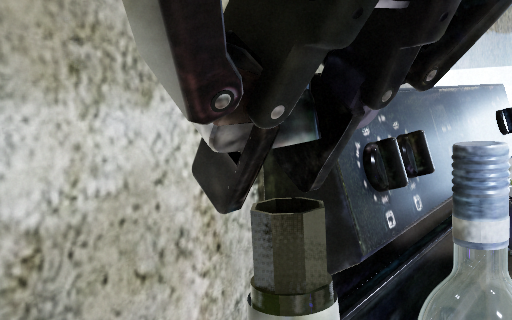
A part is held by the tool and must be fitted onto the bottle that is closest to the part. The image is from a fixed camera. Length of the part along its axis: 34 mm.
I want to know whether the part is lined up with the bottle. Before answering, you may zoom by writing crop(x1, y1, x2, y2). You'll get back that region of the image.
crop(170, 30, 400, 260)
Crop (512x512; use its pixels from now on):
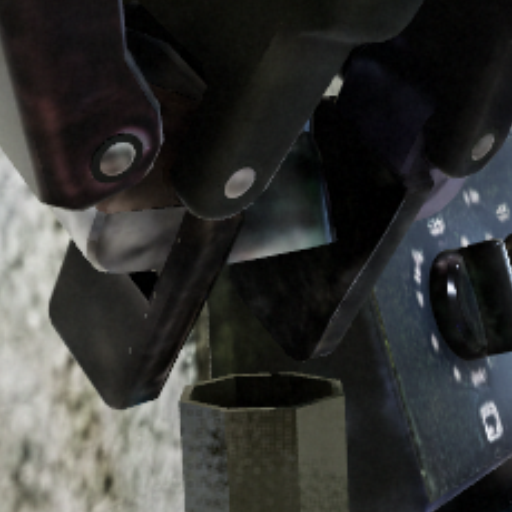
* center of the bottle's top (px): (261,390)
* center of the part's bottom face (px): (230,260)
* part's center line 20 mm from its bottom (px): (205,123)
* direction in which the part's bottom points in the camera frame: [0.19, 0.98, 0.05]
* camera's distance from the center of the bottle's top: 15.9 cm
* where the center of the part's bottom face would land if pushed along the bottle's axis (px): (237,394)
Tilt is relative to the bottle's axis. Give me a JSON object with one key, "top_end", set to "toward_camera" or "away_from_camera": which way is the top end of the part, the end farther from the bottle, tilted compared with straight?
{"top_end": "away_from_camera"}
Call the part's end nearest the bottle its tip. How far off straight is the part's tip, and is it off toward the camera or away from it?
4°, toward the camera
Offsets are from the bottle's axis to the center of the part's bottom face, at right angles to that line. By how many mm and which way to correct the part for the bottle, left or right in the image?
3.4 mm right
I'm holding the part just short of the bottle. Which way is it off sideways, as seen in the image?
Left.
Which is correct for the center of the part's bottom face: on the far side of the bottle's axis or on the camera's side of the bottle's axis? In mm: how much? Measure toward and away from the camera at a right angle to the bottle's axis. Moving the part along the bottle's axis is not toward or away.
2.0 mm to the camera's side
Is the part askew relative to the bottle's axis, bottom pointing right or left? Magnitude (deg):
8° right
